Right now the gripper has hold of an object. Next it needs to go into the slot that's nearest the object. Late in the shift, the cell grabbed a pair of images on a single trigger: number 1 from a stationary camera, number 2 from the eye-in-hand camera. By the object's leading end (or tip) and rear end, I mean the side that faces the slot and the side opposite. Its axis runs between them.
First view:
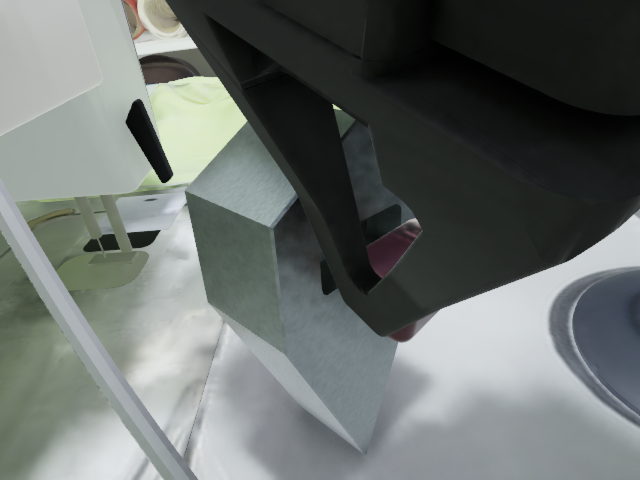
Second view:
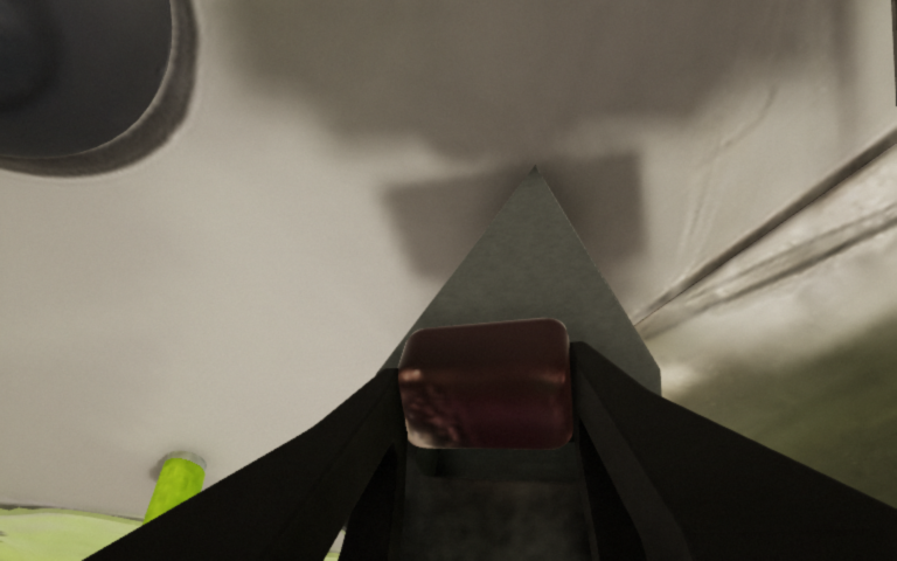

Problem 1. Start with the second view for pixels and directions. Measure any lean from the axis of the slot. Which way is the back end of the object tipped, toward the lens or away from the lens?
Away from the lens
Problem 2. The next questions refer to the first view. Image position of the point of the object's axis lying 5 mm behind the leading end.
(392, 262)
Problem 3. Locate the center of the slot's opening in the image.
(364, 245)
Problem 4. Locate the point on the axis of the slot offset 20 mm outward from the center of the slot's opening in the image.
(427, 270)
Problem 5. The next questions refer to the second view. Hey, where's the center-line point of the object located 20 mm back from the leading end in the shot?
(470, 351)
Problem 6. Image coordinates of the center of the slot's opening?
(500, 443)
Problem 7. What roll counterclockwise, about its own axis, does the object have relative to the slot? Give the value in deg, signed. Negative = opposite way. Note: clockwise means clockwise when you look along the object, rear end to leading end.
0
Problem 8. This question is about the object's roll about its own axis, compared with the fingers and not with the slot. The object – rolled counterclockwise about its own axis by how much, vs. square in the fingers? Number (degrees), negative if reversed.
-9
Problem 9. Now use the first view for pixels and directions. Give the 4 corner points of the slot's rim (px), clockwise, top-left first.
(318, 243), (401, 198), (400, 247), (322, 298)
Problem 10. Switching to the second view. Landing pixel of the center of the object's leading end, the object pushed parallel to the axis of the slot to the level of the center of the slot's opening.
(495, 436)
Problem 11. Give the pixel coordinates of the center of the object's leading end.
(492, 425)
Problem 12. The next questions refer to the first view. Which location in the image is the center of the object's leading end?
(377, 253)
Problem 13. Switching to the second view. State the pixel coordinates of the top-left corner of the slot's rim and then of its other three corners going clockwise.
(426, 408), (589, 408), (587, 483), (411, 479)
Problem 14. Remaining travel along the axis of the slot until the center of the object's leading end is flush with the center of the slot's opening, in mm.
3.8 mm
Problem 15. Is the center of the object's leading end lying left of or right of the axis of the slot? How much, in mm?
left, 0.4 mm
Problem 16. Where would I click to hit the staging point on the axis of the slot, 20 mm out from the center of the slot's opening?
(479, 385)
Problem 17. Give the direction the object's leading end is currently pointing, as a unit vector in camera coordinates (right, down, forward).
[0.23, 0.78, 0.58]
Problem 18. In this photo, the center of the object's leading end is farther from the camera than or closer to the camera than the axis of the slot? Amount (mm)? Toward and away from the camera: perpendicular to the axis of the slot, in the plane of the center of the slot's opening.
farther, 2.1 mm
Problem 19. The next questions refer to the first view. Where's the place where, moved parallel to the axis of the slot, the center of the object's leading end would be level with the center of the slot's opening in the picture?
(367, 249)
